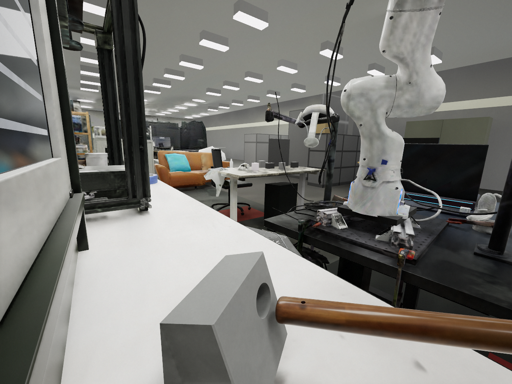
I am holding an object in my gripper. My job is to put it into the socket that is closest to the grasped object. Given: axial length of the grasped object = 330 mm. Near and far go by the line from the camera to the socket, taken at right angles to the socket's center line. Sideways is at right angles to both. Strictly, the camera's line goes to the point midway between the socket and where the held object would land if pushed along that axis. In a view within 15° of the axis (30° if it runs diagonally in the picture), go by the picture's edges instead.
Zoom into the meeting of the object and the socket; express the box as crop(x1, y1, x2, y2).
crop(230, 224, 390, 384)
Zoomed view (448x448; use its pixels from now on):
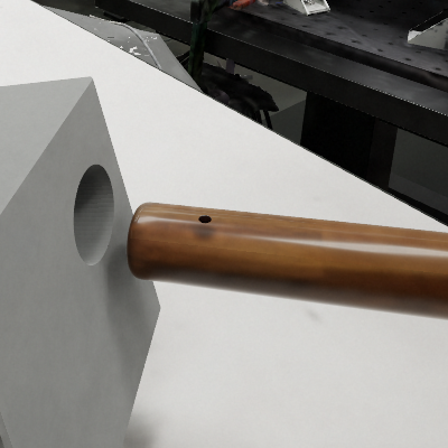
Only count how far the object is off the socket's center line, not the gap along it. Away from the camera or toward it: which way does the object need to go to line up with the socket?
toward
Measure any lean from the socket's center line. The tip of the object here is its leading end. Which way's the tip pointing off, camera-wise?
Toward the camera.
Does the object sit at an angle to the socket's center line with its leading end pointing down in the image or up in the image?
Up
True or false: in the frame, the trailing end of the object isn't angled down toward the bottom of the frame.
False
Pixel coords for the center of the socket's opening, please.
(95, 212)
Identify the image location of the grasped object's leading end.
(133, 237)
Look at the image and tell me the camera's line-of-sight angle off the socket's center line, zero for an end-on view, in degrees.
65
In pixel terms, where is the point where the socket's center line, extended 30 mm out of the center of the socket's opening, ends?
(240, 209)
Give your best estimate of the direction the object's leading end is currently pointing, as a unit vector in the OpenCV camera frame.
[-0.92, 0.08, 0.38]
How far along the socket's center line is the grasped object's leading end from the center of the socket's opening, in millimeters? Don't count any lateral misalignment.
6 mm
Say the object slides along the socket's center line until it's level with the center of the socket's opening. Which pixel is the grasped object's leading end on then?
(105, 237)
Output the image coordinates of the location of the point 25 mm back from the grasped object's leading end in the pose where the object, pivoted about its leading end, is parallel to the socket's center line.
(256, 237)
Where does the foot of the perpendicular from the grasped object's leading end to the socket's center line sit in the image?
(123, 212)
